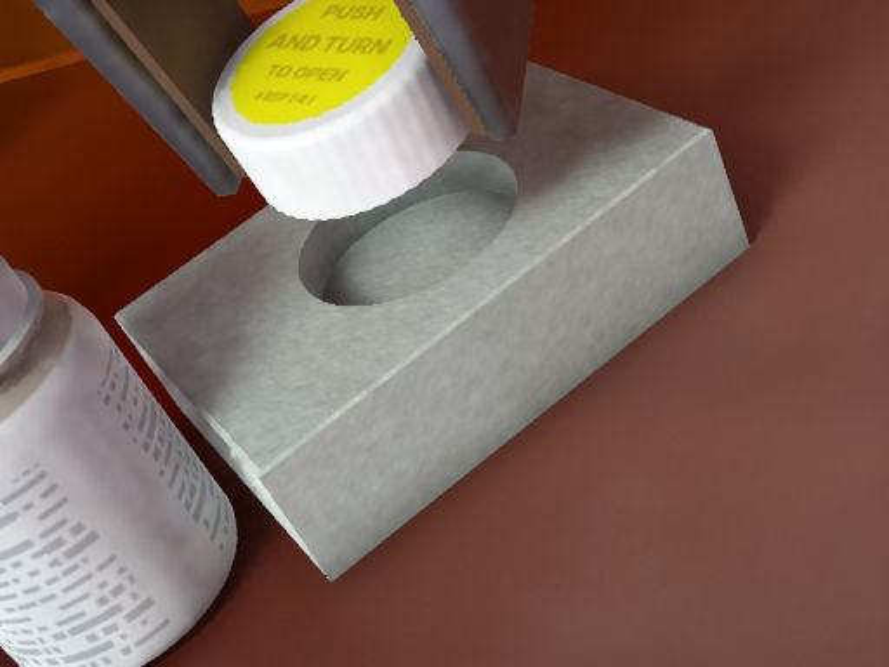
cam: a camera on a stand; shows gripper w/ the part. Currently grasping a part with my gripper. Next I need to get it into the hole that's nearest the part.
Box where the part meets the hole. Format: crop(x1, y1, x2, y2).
crop(160, 0, 640, 480)
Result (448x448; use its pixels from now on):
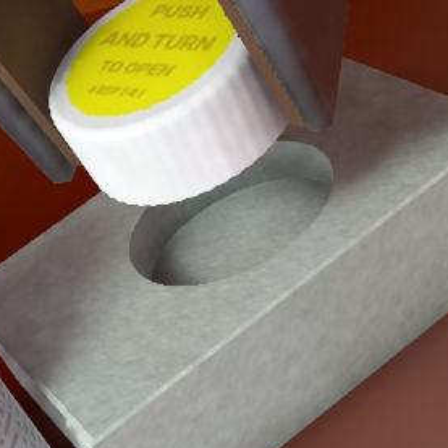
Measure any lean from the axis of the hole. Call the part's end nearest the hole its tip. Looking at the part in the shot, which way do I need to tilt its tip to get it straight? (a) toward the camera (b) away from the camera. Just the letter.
a
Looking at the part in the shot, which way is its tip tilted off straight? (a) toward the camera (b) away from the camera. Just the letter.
b
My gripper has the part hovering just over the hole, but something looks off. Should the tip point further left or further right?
Further left.
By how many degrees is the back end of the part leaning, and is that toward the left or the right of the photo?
4°, toward the left.
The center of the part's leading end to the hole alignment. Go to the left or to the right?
left
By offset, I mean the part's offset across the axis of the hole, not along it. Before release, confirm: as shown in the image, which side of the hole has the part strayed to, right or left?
Right
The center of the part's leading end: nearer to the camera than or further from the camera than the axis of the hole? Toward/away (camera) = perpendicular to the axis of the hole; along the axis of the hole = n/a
nearer
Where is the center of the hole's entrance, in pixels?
[229, 209]
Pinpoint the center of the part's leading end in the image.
[194, 119]
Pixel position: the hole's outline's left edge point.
[130, 261]
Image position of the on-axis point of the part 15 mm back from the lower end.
[151, 47]
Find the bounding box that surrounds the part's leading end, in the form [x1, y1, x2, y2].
[92, 40, 302, 206]
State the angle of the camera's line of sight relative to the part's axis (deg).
57 degrees
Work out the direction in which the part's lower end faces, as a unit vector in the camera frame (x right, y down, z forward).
[0.40, 0.62, 0.67]
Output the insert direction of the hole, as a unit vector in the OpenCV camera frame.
[0.38, 0.72, 0.59]
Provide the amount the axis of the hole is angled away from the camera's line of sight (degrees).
59 degrees
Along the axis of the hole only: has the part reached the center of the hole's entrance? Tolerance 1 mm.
no
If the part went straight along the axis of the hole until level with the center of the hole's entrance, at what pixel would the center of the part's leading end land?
[254, 236]
